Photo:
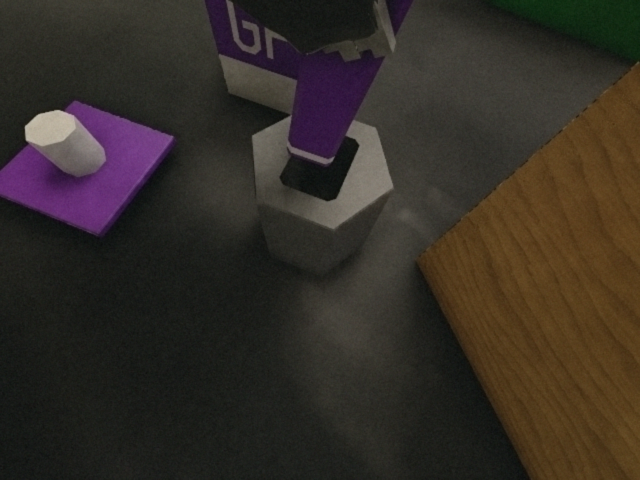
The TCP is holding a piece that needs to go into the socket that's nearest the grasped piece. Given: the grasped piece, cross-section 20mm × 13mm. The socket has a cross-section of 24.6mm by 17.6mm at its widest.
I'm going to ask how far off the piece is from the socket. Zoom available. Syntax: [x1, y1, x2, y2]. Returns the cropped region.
[150, 0, 470, 320]
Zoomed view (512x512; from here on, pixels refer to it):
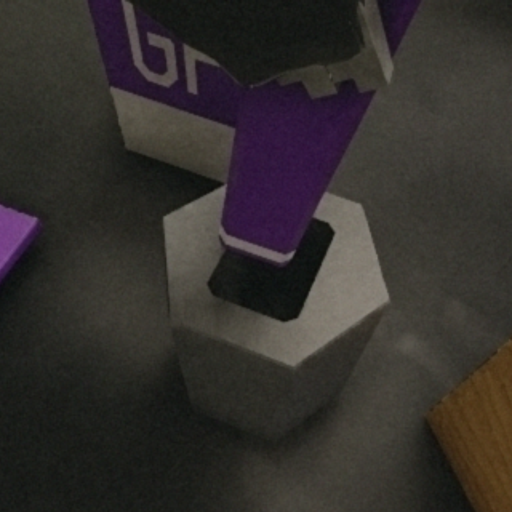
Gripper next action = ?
Tilt the piece's back end 8° left and 11° away from the camera, pivoting on its bottom. Roll it 8° clockwise, as seen from its back end. Move the piece 2.2 mm right and 5.9 mm towards the camera. Then push it straight in.
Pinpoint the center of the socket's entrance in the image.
(273, 257)
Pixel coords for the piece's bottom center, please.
(265, 213)
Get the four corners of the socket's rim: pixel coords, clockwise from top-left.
(255, 196), (338, 226), (294, 326), (202, 291)
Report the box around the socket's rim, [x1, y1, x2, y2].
[202, 196, 338, 326]
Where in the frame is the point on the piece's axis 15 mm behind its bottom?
(282, 158)
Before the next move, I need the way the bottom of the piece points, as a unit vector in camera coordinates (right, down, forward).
[-0.19, 0.19, 0.96]
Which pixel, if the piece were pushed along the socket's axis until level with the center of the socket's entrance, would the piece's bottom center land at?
(264, 231)
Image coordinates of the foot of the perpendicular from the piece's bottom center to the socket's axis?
(275, 240)
